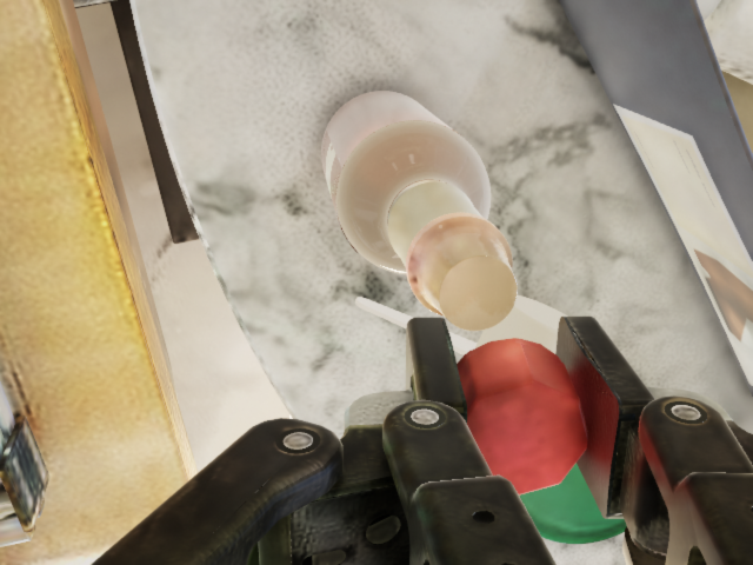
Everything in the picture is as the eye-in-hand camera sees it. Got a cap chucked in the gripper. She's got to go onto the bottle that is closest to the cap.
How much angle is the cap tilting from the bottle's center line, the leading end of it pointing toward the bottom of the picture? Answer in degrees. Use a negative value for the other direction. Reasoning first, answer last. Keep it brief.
Leading end at (505, 394)
10 mm back along its center line: (515, 426)
If it were straight, that would be at (520, 419)
The difference has a component of 6.5 px toward the bottom of the picture
At about 5.0 px/mm, that's 6.5 / 5.0 = 1.3 mm
Its back end leans asin(1.3 / 10) = 7° that way, so its leading end points toward the top of the picture
So: -7

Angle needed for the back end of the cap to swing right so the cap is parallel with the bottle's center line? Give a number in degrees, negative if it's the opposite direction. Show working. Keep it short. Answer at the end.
Leading end at (505, 394)
10 mm back along its center line: (515, 426)
If it were straight, that would be at (520, 419)
The difference has a component of 4.6 px left
At about 5.48 px/mm, that's 4.6 / 5.48 = 0.8 mm
Its back end leans asin(0.8 / 10) = 5° that way, so its leading end points right
So: 5

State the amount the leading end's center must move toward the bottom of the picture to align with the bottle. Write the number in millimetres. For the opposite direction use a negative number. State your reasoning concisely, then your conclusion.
Leading end at (505, 394), bottle at (478, 294)
Gap along the axis ≈ 34.9 mm
Pushed straight on, it lands at (465, 324)
Its miss has a component of 30.0 px toward the bottom of the picture
Scale that way ≈ 4.14 px/mm
Offset = 30.0 / 4.14 = 7.2 mm
So: -7.2

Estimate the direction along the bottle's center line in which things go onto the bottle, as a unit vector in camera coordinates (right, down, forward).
[-0.12, -0.33, 0.94]

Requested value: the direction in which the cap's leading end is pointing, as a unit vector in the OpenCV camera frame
[-0.04, -0.45, 0.89]

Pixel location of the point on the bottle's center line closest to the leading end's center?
(521, 358)
